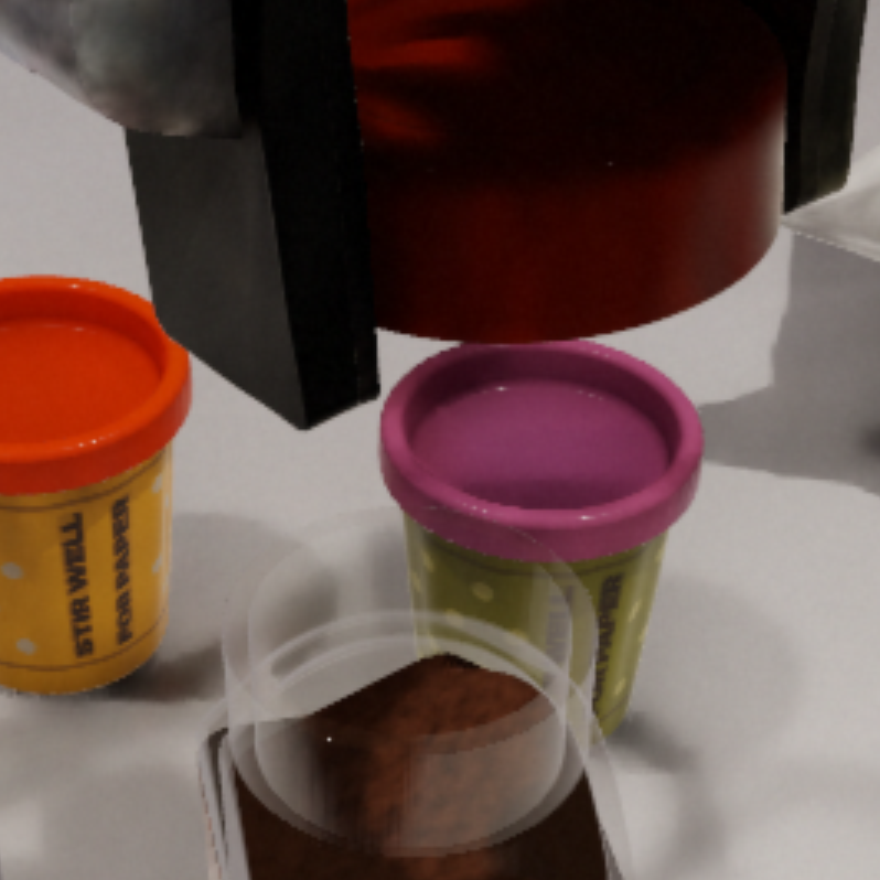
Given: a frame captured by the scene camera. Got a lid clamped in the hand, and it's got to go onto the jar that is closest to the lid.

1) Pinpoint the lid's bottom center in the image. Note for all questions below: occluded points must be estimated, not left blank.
(516,209)

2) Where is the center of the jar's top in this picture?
(410,619)

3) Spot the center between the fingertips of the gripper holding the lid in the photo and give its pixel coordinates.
(520,285)

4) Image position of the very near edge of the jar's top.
(404,753)

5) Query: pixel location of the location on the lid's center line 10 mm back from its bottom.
(512,94)

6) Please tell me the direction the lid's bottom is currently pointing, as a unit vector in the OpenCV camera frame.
[0.02, 0.75, 0.66]

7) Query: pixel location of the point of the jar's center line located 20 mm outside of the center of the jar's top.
(412,459)

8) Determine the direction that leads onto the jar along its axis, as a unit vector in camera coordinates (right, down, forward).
[-0.05, 0.72, 0.69]

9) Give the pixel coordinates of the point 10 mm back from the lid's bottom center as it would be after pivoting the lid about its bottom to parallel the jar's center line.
(521,97)

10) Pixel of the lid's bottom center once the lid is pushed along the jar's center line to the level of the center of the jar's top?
(495,643)

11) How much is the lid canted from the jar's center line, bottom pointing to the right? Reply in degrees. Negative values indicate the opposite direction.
4

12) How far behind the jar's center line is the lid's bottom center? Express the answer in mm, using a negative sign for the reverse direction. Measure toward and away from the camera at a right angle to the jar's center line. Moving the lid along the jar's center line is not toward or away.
-3.2

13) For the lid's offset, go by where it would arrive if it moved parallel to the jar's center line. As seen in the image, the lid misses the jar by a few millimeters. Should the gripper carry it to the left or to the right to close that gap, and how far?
To the left, 8.6 mm

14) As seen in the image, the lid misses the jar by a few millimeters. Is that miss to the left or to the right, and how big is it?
To the right, 8.6 mm

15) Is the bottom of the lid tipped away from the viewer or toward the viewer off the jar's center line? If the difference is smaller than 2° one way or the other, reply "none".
toward
